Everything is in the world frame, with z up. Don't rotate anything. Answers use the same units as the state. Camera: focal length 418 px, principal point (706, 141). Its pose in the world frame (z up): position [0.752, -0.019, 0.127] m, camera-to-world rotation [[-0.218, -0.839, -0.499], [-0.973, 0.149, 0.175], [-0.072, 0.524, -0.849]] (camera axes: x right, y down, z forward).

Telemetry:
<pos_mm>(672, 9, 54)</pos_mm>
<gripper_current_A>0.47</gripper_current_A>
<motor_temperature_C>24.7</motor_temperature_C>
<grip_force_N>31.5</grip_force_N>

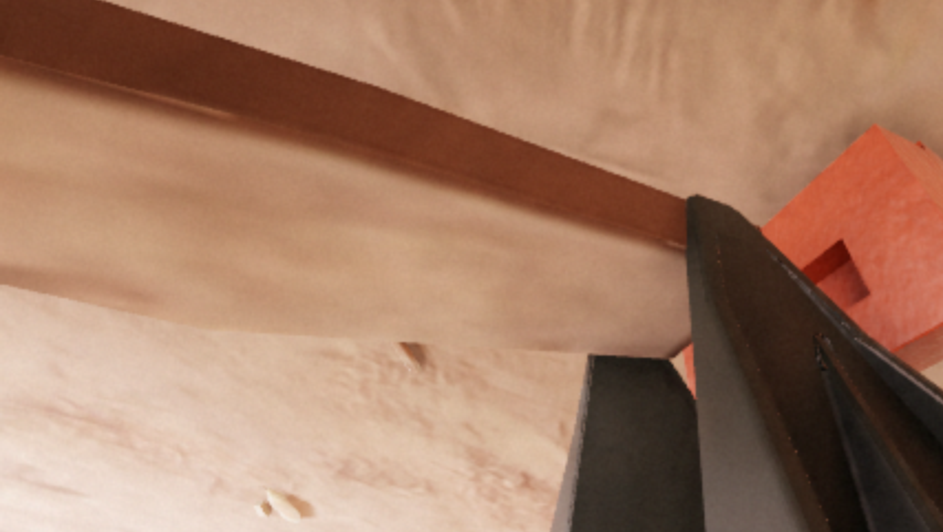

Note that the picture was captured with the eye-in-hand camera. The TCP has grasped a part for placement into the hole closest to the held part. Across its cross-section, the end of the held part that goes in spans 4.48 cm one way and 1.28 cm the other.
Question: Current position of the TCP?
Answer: (672, 9, 54)
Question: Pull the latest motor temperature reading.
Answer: 24.7 C
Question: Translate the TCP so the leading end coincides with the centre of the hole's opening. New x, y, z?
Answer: (648, -10, 41)
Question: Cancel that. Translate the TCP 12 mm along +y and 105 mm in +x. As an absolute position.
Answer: (777, 21, 54)
